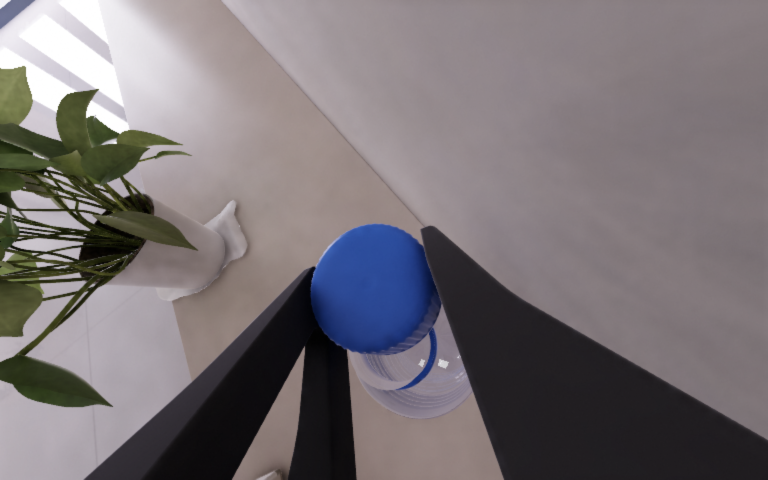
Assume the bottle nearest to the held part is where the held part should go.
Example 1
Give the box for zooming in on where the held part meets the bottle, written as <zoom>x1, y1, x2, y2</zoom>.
<zoom>220, 160, 540, 480</zoom>
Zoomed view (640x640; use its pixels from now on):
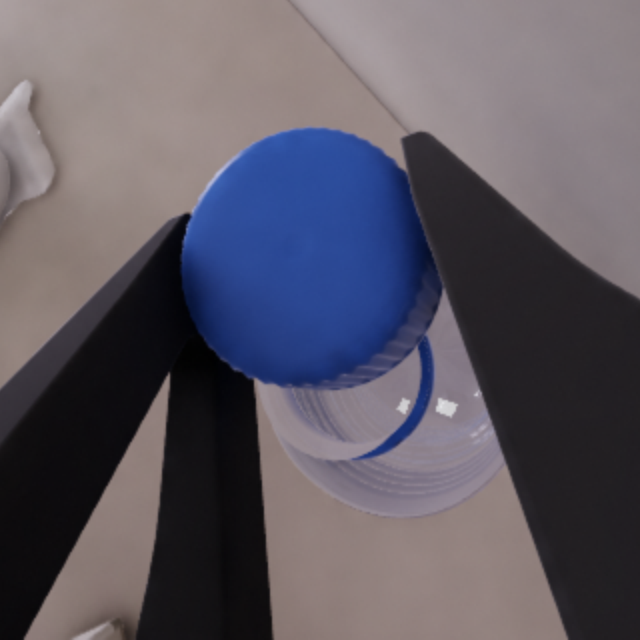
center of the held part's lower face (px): [328, 265]
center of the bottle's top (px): [331, 368]
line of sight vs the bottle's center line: 16°
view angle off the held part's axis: 20°
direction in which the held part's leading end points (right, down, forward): [0.30, 0.37, 0.88]
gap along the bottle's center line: 19.7 mm
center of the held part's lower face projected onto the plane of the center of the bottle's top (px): [361, 281]
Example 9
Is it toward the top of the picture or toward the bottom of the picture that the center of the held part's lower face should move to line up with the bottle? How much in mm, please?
13.2 mm down
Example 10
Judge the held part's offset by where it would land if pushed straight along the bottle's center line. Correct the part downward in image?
Yes
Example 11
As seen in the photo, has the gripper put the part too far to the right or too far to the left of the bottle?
It has put it too far to the right.
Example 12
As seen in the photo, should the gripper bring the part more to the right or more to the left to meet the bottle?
It should bring it more to the left.
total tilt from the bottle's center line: 3°
